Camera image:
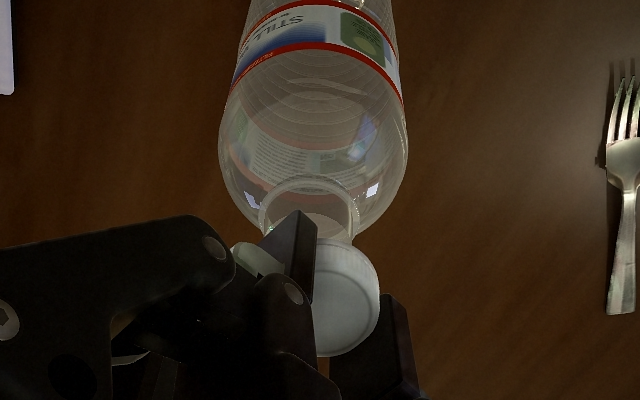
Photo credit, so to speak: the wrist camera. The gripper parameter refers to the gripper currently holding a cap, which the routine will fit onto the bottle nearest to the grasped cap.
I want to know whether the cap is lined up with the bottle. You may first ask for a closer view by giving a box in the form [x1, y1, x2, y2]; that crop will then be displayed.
[180, 150, 430, 400]
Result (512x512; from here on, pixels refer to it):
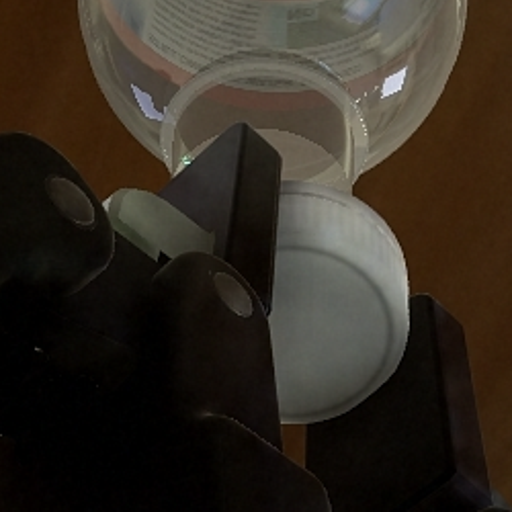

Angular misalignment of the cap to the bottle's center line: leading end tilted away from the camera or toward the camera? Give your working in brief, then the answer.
If it were straight, the cap would be seen about 46° from end-on
It's seen about 32° from end-on
Its tail end leans 46 - 32 = 14° toward the camera, so its leading end points away from the camera
So: away

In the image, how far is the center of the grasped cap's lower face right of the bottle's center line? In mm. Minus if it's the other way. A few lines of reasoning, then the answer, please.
Leading end at (291,280), bottle at (260,197)
Gap along the axis ≈ 16.8 mm
Pushed straight on, it lands at (294,189)
Its miss has a component of 33.2 px right
Scale that way ≈ 7.4 px/mm
Offset = 33.2 / 7.4 = 4.5 mm
So: 4.5

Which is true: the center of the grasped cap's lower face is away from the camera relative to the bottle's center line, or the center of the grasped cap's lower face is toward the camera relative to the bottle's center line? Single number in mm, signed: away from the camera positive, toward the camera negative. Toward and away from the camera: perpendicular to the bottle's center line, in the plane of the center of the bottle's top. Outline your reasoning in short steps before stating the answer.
Leading end at (291,280), bottle at (260,197)
Gap along the axis ≈ 16.8 mm
Pushed straight on, it lands at (294,189)
Its miss has a component of 9.0 px toward the camera
Scale that way ≈ 5.44 px/mm
Offset = 9.0 / 5.44 = 1.7 mm
So: -1.7
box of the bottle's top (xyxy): [169, 127, 351, 261]
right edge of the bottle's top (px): (352,201)
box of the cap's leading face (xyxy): [177, 179, 406, 375]
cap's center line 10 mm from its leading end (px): (290,325)
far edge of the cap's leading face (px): (286,375)
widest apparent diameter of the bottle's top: 182 px
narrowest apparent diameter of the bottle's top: 133 px
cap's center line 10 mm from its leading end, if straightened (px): (289,342)
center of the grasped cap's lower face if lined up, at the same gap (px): (255,288)
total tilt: 15 degrees
